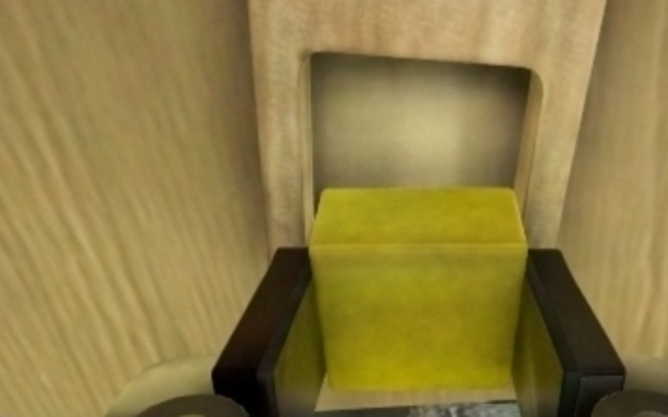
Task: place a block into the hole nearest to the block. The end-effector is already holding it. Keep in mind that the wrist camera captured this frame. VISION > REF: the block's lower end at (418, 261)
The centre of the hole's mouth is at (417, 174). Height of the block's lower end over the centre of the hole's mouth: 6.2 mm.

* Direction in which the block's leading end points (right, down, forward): [-0.02, -0.63, 0.78]

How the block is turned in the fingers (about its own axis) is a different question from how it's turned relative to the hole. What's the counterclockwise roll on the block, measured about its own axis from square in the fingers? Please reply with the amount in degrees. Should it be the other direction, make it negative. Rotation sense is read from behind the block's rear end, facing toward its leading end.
1
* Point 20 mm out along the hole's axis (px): (417, 227)
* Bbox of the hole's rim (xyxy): [297, 48, 551, 274]
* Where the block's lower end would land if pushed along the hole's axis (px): (418, 244)
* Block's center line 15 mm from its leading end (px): (419, 317)
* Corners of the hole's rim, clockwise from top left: (297, 48), (551, 69), (512, 274), (304, 262)

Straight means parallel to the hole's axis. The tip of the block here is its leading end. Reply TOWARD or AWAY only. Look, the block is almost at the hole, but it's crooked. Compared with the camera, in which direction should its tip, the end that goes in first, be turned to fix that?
AWAY

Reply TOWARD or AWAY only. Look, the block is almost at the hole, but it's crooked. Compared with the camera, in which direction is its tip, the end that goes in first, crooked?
TOWARD

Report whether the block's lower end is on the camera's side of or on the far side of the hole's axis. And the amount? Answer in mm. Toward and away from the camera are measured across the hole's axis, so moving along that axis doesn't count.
Far side, 13.9 mm
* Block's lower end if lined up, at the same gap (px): (417, 188)
